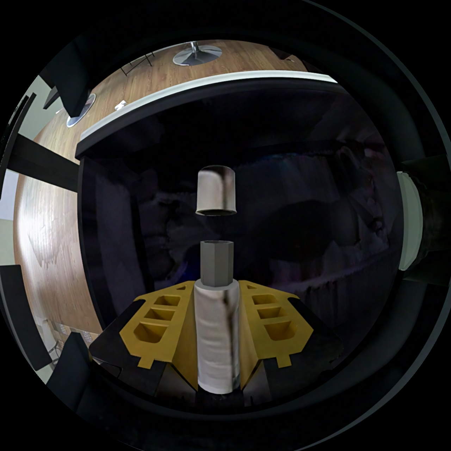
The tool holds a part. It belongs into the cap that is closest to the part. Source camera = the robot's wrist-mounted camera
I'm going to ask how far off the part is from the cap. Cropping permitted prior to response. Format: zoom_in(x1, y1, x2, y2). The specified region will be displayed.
zoom_in(120, 160, 300, 340)
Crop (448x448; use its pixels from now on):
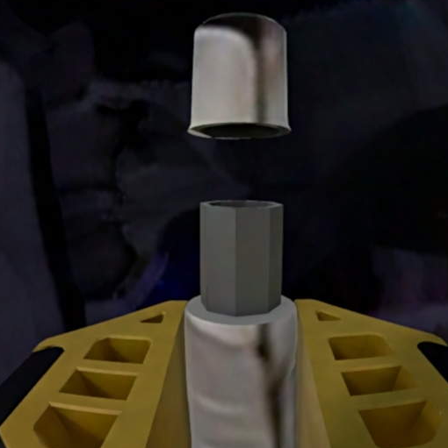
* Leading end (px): (241, 203)
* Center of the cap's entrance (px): (239, 131)
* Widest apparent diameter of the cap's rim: 81 px
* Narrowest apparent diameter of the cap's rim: 13 px
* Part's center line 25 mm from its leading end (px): (241, 316)
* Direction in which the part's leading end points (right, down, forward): [0.01, -1.00, 0.01]
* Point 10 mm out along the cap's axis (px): (239, 175)

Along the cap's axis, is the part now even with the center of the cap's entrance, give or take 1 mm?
No
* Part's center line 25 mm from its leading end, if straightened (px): (242, 319)
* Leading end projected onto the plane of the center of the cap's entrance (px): (241, 126)

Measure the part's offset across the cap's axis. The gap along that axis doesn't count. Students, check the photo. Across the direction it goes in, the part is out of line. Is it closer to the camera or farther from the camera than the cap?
Closer

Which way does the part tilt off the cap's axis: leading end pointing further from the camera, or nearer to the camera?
Nearer

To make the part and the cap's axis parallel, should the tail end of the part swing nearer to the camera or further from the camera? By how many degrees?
Nearer, 4°
